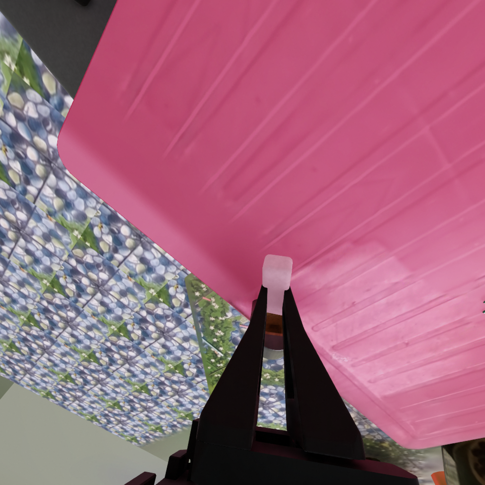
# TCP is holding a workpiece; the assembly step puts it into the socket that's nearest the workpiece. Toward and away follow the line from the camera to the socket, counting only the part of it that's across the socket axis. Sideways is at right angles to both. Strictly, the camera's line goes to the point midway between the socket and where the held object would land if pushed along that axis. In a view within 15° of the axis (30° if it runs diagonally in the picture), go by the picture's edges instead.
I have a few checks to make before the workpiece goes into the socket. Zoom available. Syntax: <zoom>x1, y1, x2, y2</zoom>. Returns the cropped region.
<zoom>220, 250, 330, 360</zoom>
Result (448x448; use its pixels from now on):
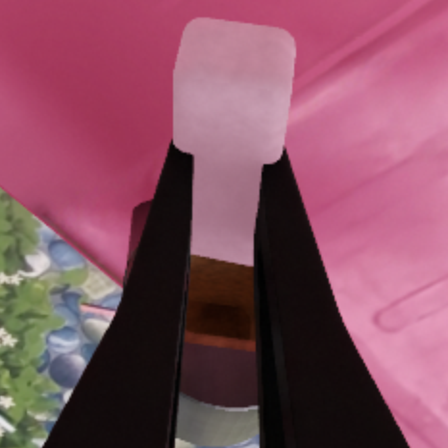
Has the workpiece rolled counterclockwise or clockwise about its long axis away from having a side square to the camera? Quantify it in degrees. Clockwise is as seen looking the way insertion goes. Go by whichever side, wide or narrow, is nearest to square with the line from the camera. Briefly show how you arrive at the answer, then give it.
Across its leading end, its midline runs from (179, 222) to (265, 239)
Square to the camera, that would run from (178, 225) to (266, 236)
So it's rolled about 4° clockwise
=> clockwise, 4°
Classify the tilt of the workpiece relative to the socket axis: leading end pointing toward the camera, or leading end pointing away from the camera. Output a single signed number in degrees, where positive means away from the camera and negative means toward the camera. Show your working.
Leading end at (221, 231)
50 mm back along its center line: (236, 48)
If it were straight, that would be at (264, 90)
The difference has a component of 32.8 px away from the camera
At about 5.88 px/mm, that's 32.8 / 5.88 = 5.6 mm
Its tail end leans asin(5.6 / 50) = 6° that way, so its leading end points toward the camera
=> -6
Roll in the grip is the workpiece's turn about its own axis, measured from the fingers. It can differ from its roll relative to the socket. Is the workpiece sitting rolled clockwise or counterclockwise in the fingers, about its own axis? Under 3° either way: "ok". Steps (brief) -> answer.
Across its leading end, its midline runs from (179, 222) to (265, 239)
Square in the fingers, that would run from (178, 227) to (266, 234)
So it's rolled about 7° clockwise
=> clockwise
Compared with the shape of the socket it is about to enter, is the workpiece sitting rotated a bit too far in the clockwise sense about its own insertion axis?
Yes
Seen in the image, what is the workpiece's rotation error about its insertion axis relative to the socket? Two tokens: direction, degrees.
clockwise 7
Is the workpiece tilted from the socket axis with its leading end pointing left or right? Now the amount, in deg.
right, 7°
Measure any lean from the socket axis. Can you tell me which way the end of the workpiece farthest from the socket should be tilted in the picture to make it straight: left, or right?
Right
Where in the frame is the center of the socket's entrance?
(225, 295)
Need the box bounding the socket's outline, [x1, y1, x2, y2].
[175, 251, 272, 343]
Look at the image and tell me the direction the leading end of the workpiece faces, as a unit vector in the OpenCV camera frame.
[0.06, 0.74, 0.67]
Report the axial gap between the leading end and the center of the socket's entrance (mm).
21.4 mm
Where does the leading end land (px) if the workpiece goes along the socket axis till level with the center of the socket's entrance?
(209, 271)
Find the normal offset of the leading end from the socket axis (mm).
5.5 mm
